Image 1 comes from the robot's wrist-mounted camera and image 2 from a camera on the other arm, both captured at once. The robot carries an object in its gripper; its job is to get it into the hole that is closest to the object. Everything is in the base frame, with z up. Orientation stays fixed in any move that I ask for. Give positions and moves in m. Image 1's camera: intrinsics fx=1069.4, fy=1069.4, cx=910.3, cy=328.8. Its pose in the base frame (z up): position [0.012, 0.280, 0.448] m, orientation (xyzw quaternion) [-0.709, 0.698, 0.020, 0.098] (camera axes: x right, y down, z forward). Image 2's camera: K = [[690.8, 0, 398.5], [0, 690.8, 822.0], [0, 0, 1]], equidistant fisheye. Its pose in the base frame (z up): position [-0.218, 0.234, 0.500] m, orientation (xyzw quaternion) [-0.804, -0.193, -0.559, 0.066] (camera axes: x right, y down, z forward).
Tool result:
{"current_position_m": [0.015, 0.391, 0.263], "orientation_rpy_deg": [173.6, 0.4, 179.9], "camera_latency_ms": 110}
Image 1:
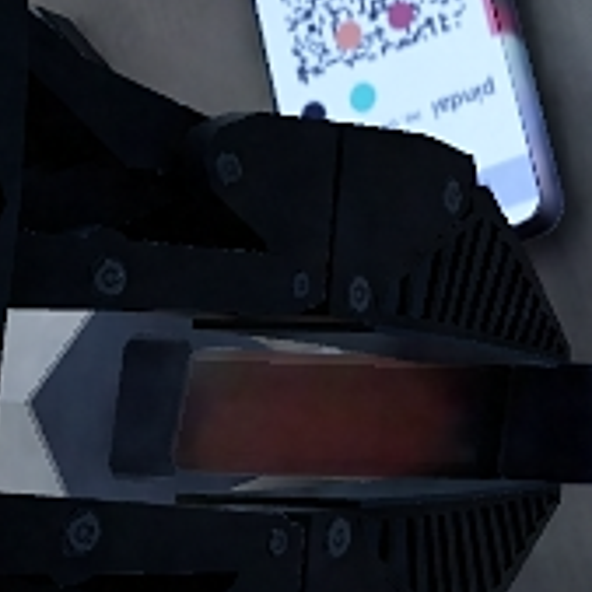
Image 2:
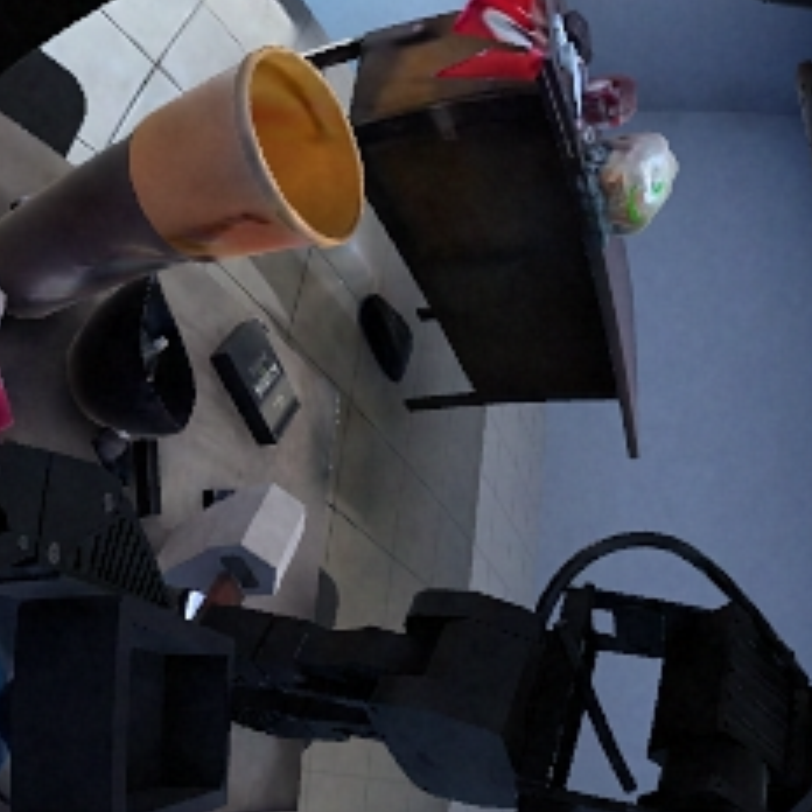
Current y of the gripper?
0.391 m
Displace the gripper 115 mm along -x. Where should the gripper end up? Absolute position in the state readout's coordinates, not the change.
[-0.100, 0.391, 0.263]
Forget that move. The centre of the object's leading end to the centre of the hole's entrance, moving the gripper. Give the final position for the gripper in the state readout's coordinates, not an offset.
[0.015, 0.399, 0.263]
